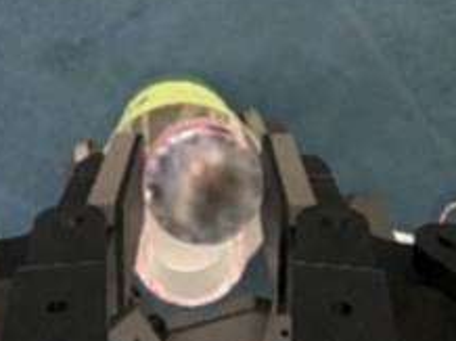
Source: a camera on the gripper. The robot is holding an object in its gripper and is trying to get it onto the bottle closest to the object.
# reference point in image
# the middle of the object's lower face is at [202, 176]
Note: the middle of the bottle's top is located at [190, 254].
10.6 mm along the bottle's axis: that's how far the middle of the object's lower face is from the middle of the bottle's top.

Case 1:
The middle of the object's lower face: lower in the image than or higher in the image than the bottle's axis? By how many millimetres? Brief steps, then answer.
Leading end at [202, 176], bottle at [190, 254]
Gap along the axis ≈ 10.6 mm
Pushed straight on, it lands at [202, 168]
Its miss has a component of 85.6 px toward the top of the picture
Scale that way ≈ 4.01 px/mm
Offset = 85.6 / 4.01 = 21.3 mm
Answer: Higher, 21.3 mm

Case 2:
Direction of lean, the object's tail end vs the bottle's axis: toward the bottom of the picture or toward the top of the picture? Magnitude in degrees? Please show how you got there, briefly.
Leading end at [202, 176]
10 mm back along its center line: [201, 188]
If it were straight, that would be at [201, 184]
The difference has a component of 3.1 px toward the bottom of the picture
At about 4.54 px/mm, that's 3.1 / 4.54 = 0.7 mm
Its tail end leans asin(0.7 / 10) = 4° that way, so its leading end points toward the top of the picture
Answer: Down, 4 deg

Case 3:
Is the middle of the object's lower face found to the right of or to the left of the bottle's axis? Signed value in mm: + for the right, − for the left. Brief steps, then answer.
Leading end at [202, 176], bottle at [190, 254]
Gap along the axis ≈ 10.6 mm
Pushed straight on, it lands at [202, 168]
Its miss has a component of 11.2 px to the right
Scale that way ≈ 3.93 px/mm
Offset = 11.2 / 3.93 = 2.8 mm
Answer: 2.8

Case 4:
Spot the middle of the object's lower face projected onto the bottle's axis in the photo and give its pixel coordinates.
[189, 268]
